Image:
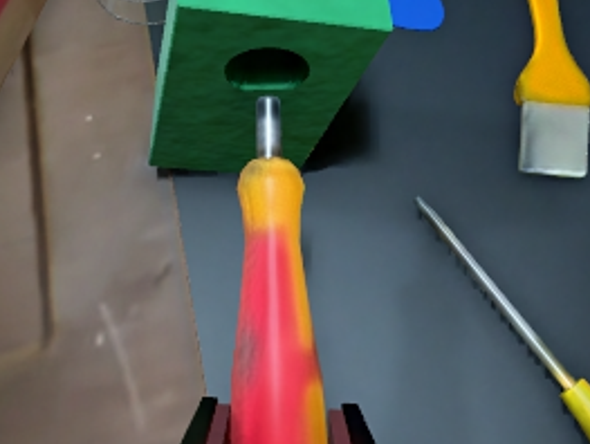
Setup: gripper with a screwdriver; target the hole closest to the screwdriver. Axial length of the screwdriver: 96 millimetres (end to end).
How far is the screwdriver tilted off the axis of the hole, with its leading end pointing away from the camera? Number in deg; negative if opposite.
-13
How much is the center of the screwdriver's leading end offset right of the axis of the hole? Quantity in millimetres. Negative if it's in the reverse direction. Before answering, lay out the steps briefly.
Leading end at [267, 98], hole at [266, 71]
Gap along the axis ≈ 6.9 mm
Pushed straight in, it lands at [267, 76]
Its miss has a component of 0.2 px right
Scale that way ≈ 3.79 px/mm
Offset = 0.2 / 3.79 = 0.1 mm
So: 0.1
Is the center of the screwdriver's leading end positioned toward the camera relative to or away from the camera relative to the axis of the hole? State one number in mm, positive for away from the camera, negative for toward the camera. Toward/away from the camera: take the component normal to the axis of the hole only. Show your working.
Leading end at [267, 98], hole at [266, 71]
Gap along the axis ≈ 6.9 mm
Pushed straight in, it lands at [267, 76]
Its miss has a component of 4.3 px away from the camera
Scale that way ≈ 2.0 px/mm
Offset = 4.3 / 2.0 = 2.2 mm
So: 2.2
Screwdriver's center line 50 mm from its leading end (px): [273, 309]
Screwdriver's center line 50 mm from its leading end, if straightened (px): [273, 304]
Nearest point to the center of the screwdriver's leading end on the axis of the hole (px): [267, 94]
